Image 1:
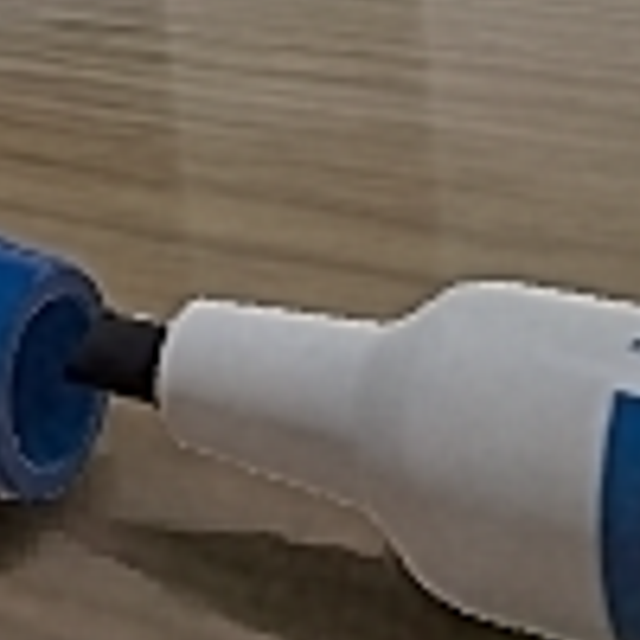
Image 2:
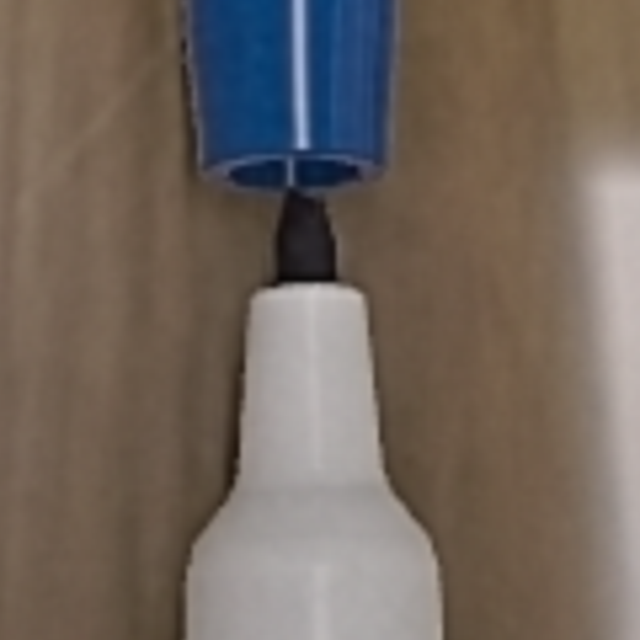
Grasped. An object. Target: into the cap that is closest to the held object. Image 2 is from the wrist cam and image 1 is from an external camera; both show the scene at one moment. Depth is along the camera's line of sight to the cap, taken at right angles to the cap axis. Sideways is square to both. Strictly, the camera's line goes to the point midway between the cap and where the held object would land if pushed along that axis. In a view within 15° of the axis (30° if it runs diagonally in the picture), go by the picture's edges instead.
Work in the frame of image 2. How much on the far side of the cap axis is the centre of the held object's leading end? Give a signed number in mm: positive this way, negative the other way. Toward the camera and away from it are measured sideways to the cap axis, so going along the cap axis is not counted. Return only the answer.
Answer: -1.8

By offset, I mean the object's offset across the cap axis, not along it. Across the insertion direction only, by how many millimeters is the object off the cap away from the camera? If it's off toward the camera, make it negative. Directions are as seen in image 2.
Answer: -1.8 mm
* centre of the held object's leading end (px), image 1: [66, 355]
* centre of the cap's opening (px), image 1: [56, 381]
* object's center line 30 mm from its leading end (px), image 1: [532, 472]
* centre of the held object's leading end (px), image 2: [298, 179]
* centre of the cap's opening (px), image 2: [294, 174]
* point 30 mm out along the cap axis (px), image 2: [301, 603]
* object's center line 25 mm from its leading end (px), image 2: [304, 535]
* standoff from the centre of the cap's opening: 0.8 mm
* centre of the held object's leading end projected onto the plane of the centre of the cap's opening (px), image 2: [297, 169]
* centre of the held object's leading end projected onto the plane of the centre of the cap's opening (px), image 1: [56, 353]
